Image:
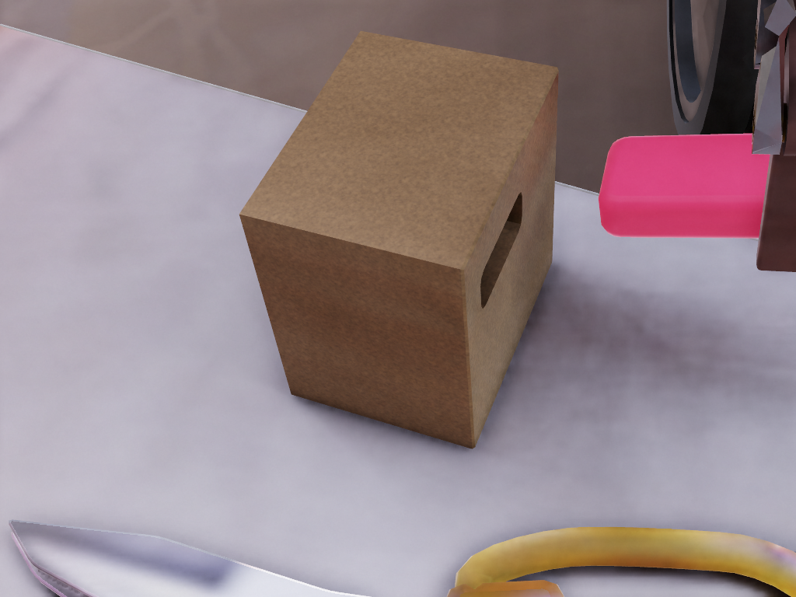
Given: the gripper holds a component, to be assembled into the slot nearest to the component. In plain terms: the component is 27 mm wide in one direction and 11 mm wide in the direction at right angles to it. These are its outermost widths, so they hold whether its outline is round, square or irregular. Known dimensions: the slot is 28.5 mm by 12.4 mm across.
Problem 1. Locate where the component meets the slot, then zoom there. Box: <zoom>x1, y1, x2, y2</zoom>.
<zoom>356, 0, 796, 440</zoom>
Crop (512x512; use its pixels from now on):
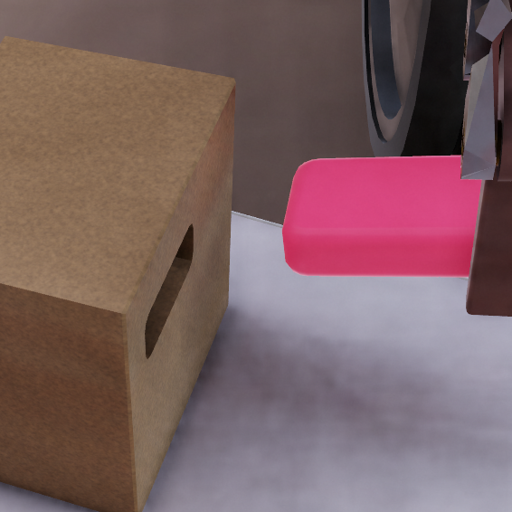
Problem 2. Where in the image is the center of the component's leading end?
(288, 216)
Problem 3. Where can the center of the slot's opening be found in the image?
(170, 290)
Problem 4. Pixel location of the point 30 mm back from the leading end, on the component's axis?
(447, 214)
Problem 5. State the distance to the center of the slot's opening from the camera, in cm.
24.5 cm
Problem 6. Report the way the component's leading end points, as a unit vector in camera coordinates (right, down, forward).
[-0.94, -0.02, 0.33]
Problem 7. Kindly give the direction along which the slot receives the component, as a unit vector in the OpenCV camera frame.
[-0.92, -0.24, 0.30]
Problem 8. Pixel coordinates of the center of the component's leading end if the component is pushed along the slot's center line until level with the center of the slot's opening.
(209, 199)
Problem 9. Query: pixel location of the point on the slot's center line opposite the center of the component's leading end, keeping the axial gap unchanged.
(253, 310)
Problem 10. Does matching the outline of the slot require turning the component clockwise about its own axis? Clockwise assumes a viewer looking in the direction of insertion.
no
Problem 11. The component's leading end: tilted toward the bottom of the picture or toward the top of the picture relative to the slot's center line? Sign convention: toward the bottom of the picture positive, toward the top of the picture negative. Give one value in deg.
+13
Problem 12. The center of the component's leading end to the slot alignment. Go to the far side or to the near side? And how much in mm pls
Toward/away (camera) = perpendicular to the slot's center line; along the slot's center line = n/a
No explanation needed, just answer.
near side, 15.3 mm
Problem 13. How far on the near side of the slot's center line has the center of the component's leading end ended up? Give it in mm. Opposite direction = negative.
-15.3
